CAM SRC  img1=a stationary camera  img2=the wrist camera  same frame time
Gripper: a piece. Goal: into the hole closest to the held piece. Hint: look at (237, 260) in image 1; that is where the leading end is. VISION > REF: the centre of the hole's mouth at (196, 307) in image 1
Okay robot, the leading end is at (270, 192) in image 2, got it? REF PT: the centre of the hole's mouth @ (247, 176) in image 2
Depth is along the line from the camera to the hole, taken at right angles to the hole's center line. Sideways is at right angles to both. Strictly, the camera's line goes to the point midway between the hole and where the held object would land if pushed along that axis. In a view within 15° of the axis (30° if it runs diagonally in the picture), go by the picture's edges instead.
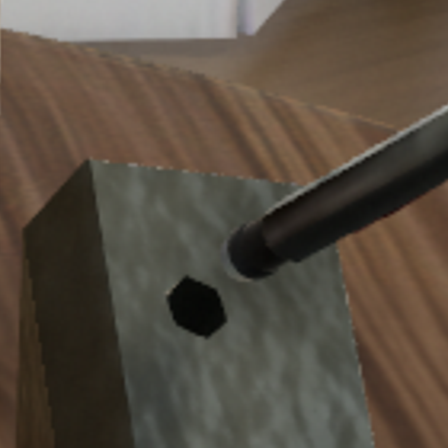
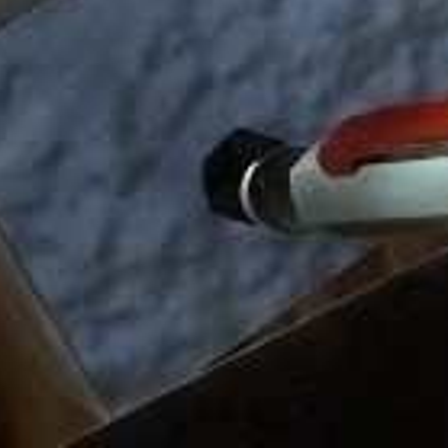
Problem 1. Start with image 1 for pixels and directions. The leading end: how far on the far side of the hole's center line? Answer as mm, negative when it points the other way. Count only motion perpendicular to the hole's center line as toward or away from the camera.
1.6

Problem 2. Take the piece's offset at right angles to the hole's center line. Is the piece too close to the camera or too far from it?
Too far

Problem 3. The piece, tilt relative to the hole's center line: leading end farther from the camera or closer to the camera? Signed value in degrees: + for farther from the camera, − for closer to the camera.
4

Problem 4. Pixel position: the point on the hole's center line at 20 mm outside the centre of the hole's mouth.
(266, 236)

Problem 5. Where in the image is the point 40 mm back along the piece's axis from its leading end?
(413, 161)

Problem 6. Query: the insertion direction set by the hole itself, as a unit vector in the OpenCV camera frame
[-0.39, 0.41, 0.82]

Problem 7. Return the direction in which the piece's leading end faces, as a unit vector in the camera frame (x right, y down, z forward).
[-0.47, 0.25, 0.85]

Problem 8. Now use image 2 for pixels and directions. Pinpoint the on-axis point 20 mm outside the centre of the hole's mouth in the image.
(325, 203)

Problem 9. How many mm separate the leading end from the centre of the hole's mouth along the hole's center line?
10.9 mm

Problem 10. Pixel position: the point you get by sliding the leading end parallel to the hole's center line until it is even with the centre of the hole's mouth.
(230, 178)

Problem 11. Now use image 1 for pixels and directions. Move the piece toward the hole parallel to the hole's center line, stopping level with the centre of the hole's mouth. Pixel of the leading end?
(199, 298)

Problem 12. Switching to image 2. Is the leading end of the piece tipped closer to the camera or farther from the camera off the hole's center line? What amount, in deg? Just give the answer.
closer, 3°

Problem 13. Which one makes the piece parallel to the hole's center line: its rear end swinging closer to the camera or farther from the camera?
closer

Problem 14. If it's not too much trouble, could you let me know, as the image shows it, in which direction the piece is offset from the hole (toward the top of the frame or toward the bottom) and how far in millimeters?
Toward the bottom of the frame, 0.7 mm
